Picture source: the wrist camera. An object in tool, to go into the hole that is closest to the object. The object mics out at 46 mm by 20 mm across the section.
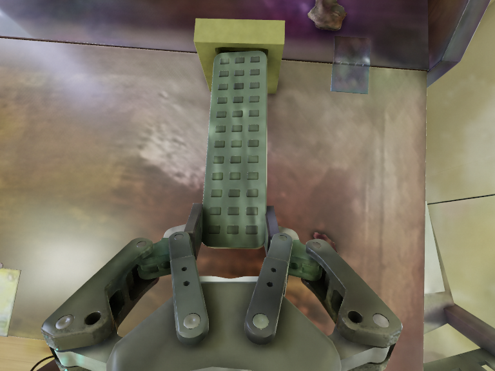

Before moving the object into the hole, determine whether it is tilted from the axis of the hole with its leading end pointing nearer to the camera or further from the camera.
Further
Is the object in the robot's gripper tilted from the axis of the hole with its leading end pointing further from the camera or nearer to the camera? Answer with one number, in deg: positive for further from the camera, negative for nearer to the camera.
8
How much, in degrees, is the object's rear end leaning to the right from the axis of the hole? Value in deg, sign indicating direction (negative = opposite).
1
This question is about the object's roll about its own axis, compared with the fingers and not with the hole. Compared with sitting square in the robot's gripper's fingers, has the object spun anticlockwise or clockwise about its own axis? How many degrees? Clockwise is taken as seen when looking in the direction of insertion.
8° anticlockwise
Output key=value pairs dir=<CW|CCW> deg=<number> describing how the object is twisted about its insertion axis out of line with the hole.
dir=CCW deg=5
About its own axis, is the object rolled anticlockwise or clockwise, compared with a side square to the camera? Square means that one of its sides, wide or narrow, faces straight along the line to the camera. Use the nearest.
Anticlockwise
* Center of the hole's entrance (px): [242, 55]
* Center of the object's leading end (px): [241, 58]
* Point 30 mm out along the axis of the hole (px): [240, 86]
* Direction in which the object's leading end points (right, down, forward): [0.02, -0.96, 0.29]
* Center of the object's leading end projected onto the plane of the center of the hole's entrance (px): [241, 55]
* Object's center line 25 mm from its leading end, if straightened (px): [239, 84]
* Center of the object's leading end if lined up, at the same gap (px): [241, 58]
